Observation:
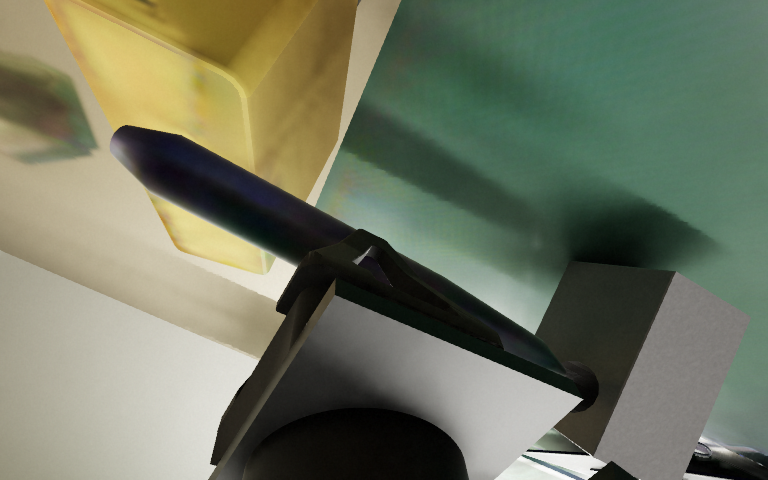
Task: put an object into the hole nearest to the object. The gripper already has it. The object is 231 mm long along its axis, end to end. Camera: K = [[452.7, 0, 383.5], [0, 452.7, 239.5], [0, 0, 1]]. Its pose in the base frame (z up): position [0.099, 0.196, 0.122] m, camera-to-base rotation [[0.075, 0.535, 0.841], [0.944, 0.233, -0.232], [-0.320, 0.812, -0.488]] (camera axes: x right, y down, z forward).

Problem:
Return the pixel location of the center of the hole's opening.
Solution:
(570, 385)
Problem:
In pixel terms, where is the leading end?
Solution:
(561, 371)
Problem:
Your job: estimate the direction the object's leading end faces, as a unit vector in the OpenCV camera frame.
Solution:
[0.87, 0.47, 0.18]
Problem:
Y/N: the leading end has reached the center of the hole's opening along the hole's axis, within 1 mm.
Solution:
no
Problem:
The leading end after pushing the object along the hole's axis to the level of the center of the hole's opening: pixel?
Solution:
(571, 376)
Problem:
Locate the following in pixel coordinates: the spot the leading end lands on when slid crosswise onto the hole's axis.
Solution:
(560, 380)
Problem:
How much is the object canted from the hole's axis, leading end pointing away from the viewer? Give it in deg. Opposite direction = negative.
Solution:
-1
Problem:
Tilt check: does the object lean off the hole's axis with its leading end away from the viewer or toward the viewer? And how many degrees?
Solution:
toward, 1 deg
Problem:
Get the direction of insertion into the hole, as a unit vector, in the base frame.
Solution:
[0.48, 0.88, 0.00]
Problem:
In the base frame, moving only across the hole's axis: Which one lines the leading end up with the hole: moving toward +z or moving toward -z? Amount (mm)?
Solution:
+z, 5 mm
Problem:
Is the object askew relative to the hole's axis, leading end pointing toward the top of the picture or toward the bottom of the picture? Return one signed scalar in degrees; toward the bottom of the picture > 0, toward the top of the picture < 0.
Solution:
0
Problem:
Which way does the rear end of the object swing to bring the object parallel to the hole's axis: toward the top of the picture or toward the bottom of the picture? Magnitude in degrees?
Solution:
0 deg
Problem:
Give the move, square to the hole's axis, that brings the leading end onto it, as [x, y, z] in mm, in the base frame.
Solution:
[-0.1, 0.1, 4.8]
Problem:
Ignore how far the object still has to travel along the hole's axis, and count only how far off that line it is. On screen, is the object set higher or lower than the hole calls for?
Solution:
higher
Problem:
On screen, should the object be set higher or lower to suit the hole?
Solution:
lower
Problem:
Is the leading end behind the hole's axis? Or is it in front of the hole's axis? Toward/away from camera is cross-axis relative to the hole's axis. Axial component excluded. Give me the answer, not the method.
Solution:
behind
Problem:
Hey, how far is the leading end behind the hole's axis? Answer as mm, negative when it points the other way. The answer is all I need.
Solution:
2
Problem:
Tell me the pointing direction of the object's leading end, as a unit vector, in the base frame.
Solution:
[0.47, 0.88, 0.01]
